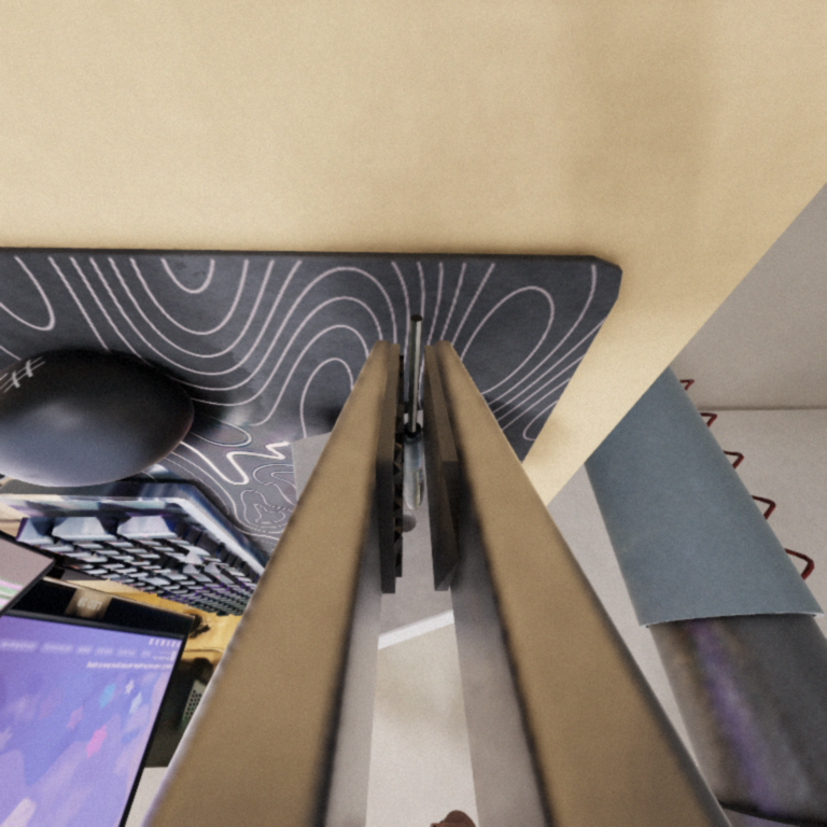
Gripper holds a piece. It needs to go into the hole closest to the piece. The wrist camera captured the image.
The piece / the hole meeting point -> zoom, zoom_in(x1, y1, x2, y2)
zoom_in(360, 450, 470, 560)
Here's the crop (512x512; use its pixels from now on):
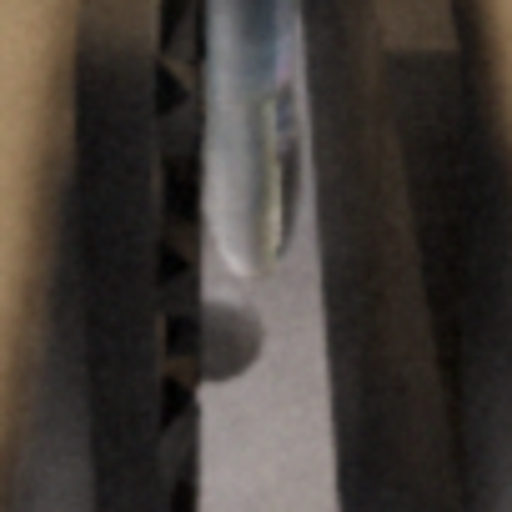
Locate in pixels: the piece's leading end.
[254, 248]
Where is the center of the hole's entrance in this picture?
[214, 333]
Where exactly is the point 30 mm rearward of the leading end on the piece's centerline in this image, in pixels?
[253, 47]
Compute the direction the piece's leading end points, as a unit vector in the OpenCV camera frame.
[0.00, 0.61, 0.79]
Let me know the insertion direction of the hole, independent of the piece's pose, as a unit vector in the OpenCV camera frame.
[0.01, 0.59, 0.81]
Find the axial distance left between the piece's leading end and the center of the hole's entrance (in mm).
9.7 mm
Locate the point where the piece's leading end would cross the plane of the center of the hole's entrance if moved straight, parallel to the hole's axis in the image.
[254, 294]
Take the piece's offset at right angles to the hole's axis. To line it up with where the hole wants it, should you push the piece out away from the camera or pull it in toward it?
Pull in
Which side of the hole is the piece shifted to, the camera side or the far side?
The far side, 3.0 mm.
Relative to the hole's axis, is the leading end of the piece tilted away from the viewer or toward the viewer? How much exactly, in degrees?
toward, 1°
